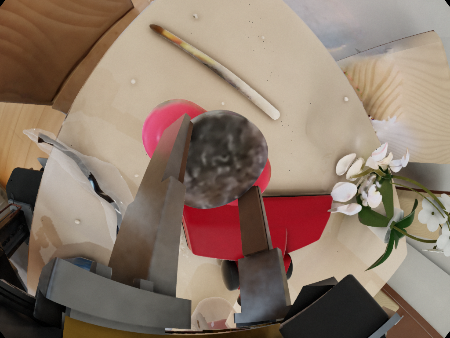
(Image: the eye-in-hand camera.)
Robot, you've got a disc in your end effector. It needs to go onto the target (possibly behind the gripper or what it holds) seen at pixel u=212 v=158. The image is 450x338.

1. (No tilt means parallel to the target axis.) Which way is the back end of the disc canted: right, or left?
It's canted right.
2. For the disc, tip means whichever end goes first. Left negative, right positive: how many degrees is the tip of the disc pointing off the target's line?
-5°
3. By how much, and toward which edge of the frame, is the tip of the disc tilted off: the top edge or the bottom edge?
14° toward the top edge
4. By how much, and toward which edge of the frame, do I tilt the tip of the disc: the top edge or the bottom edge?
14° toward the bottom edge
